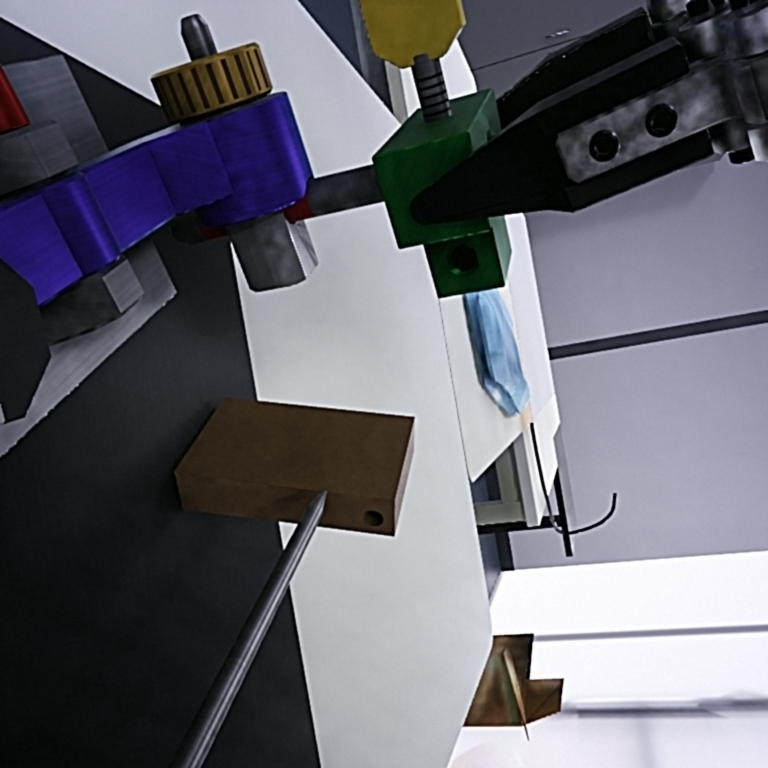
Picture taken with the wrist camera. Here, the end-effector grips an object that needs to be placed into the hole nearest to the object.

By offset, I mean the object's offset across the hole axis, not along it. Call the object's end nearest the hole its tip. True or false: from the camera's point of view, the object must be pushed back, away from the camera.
True
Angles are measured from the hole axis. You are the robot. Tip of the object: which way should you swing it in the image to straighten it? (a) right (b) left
b
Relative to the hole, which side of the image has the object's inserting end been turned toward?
Right
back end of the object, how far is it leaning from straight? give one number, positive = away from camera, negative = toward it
-9.6°
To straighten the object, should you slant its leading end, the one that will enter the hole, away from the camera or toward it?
toward
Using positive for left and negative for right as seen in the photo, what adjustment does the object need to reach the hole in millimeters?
-17 mm
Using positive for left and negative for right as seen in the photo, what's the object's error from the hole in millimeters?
+17 mm
